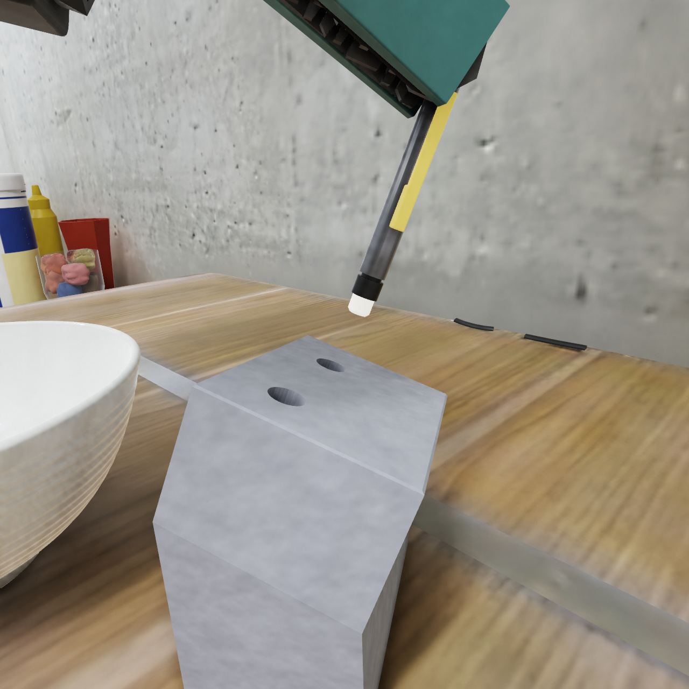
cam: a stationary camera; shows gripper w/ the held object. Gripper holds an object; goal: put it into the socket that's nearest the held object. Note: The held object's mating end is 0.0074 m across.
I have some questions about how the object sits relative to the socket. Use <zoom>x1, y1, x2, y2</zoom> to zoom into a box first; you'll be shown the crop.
<zoom>250, 210, 470, 430</zoom>
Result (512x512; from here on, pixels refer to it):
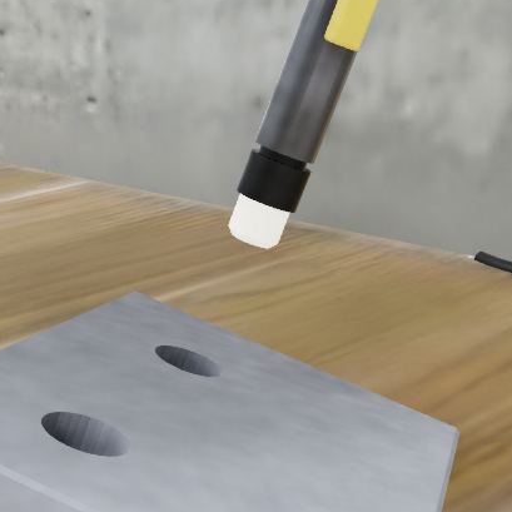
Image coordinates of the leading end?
(250, 240)
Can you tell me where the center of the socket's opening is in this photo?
(188, 360)
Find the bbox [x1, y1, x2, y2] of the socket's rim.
[154, 345, 222, 376]
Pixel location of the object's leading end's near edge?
(249, 244)
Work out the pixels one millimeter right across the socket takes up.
7.9
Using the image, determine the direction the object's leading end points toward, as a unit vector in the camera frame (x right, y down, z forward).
[-0.35, 0.91, 0.23]
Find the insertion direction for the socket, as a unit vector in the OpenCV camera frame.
[-0.34, 0.91, 0.25]
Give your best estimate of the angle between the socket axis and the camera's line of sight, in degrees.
73
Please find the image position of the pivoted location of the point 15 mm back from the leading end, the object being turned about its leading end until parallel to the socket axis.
(295, 118)
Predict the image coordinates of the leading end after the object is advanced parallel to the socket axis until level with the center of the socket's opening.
(199, 379)
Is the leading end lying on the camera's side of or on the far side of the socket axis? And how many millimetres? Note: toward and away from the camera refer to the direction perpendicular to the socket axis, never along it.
6 mm to the camera's side
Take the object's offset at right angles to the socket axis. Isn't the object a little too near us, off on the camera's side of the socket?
Yes
